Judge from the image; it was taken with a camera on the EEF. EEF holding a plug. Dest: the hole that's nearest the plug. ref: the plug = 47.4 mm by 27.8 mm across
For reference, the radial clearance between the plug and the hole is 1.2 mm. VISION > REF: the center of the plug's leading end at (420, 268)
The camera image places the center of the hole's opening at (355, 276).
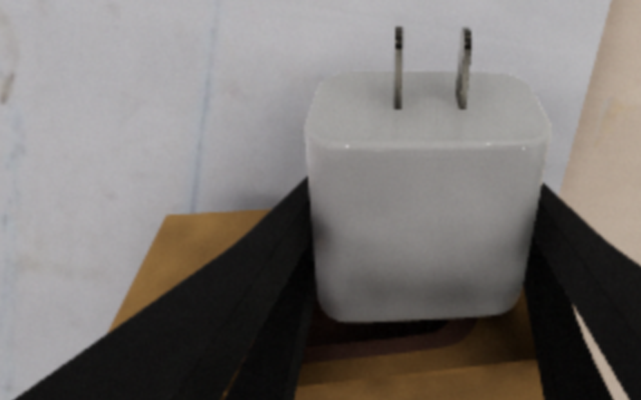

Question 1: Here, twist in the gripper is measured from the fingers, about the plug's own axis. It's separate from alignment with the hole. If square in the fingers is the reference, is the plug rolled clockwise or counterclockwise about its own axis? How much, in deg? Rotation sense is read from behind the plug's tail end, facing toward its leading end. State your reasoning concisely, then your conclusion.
Across its leading end, its midline runs from (324, 272) to (512, 265)
Square in the fingers, that would run from (324, 268) to (513, 269)
So it's rolled about 3° counterclockwise
Answer: 3 degrees counterclockwise

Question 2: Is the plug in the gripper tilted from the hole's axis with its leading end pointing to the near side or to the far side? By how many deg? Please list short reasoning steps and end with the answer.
If it were straight, the plug would be seen about 32° from end-on
It's seen about 38° from end-on
Its tail end leans 38 - 32 = 6° to the far side, so its leading end points to the near side
Answer: 6 degrees to the near side

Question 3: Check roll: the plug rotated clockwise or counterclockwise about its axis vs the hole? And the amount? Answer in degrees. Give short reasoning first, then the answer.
Across its leading end, its midline runs from (324, 272) to (512, 265)
Matched to the hole, that would run from (323, 276) to (511, 261)
So it's rolled about 3° clockwise
Answer: 3 degrees clockwise

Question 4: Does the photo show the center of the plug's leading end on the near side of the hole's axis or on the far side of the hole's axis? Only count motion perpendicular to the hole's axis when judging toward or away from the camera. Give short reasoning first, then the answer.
Leading end at (420, 268), hole at (355, 276)
Gap along the axis ≈ 4.2 mm
Pushed straight in, it lands at (419, 278)
Its miss has a component of 6.5 px to the near side
Scale that way ≈ 3.89 px/mm
Offset = 6.5 / 3.89 = 1.7 mm
Answer: near side

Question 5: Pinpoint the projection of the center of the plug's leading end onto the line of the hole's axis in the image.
(354, 265)
